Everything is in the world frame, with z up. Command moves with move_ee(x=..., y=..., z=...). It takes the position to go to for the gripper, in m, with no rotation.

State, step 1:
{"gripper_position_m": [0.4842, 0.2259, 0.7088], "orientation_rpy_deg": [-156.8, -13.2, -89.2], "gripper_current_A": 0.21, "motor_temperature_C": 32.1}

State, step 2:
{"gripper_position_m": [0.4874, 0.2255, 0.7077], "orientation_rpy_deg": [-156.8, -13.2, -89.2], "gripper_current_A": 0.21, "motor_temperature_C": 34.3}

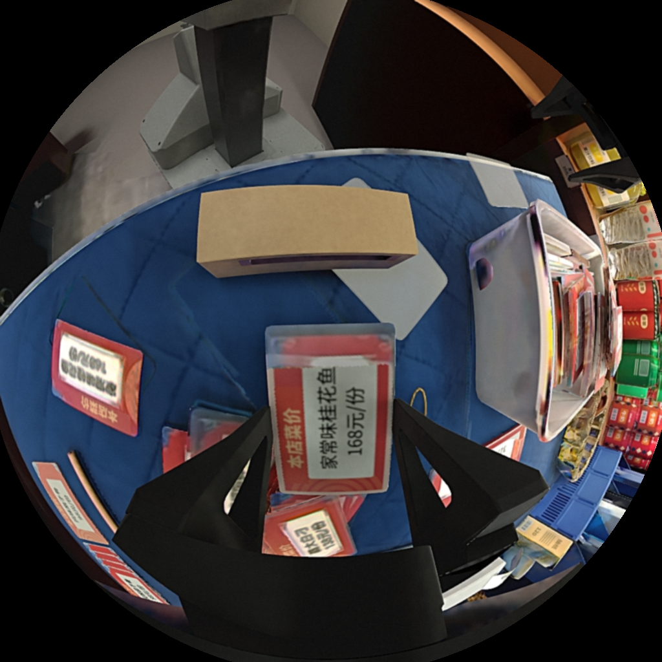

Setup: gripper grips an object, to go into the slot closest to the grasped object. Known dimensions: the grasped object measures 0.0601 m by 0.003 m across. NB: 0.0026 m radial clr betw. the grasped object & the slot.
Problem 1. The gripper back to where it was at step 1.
move_ee(x=0.4842, y=0.2259, z=0.7088)
